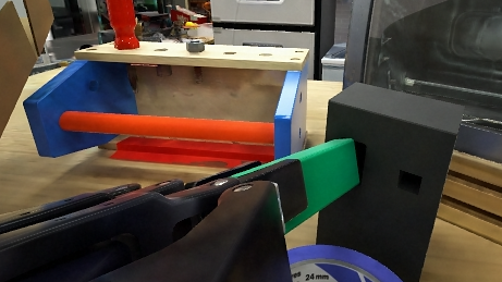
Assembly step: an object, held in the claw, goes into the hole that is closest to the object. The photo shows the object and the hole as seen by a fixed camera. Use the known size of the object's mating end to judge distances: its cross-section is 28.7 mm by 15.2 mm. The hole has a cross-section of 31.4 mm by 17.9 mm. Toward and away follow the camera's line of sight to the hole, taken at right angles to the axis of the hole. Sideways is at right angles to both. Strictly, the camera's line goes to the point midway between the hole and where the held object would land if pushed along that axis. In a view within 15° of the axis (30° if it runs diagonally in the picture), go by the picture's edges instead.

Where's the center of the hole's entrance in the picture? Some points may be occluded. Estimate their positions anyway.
(350, 161)
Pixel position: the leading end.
(346, 161)
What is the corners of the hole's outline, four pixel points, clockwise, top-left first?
(340, 136), (366, 144), (360, 186), (336, 177)
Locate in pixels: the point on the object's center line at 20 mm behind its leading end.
(330, 169)
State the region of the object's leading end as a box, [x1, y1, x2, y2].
[332, 138, 360, 184]
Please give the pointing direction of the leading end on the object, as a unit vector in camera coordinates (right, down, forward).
[0.56, -0.05, 0.83]
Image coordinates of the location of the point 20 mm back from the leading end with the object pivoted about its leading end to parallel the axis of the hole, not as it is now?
(332, 176)
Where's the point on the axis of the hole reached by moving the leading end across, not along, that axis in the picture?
(348, 164)
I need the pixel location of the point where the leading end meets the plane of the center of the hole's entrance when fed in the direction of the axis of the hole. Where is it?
(348, 158)
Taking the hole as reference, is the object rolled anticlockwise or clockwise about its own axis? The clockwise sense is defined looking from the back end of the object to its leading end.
anticlockwise
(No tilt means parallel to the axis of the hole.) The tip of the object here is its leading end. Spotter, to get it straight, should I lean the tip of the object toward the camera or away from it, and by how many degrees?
Toward the camera, 9°
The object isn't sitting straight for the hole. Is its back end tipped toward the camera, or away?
Toward
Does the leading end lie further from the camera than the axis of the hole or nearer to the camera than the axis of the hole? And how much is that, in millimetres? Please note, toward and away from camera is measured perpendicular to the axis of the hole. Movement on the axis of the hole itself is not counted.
1 mm nearer
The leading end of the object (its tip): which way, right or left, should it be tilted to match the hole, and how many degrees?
Left, 10°
